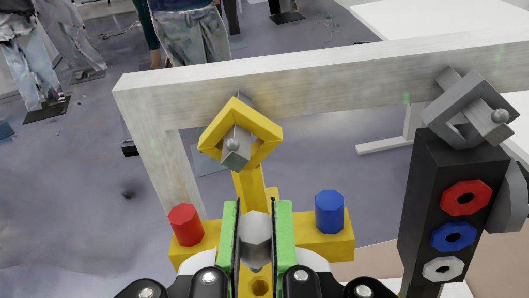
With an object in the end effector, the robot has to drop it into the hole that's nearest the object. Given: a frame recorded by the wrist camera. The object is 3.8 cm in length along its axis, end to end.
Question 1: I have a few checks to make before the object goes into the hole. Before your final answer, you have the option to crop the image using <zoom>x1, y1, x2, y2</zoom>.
<zoom>190, 188, 300, 298</zoom>
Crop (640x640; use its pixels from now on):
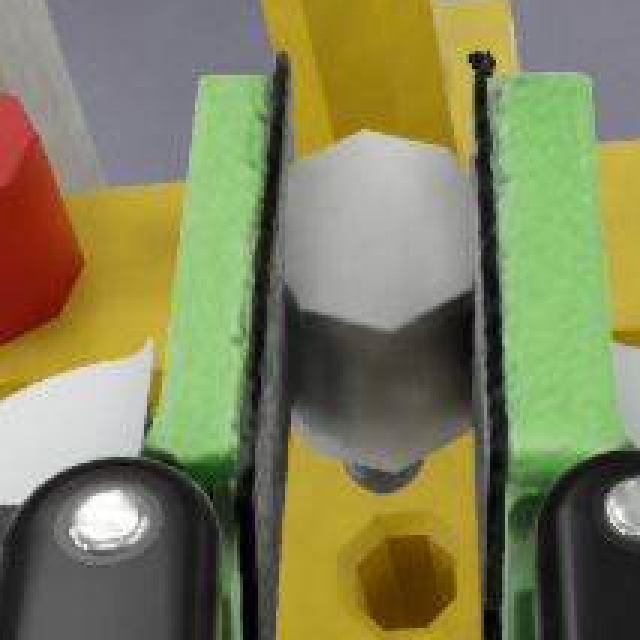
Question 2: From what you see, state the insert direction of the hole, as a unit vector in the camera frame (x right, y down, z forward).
[0.13, 0.78, 0.61]
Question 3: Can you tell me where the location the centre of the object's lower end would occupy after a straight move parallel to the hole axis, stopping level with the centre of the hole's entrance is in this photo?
(408, 575)
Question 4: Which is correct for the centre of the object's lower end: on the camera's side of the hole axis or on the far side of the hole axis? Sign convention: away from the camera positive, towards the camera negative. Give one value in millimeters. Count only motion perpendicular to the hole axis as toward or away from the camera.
0
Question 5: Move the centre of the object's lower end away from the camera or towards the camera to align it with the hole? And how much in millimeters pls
0 mm
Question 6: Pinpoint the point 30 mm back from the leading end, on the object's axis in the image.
(378, 284)
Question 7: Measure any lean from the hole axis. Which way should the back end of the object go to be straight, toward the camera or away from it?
Away from the camera, by 8.3°.
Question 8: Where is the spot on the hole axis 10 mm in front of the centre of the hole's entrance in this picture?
(387, 509)
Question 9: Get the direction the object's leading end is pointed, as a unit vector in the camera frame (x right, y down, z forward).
[0.00, 0.71, 0.70]
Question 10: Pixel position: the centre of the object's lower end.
(383, 475)
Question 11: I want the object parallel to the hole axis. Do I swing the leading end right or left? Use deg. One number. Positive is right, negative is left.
5.7
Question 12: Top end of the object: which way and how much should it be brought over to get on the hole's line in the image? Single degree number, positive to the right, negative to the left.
-5.7°
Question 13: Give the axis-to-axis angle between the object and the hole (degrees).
10.0°
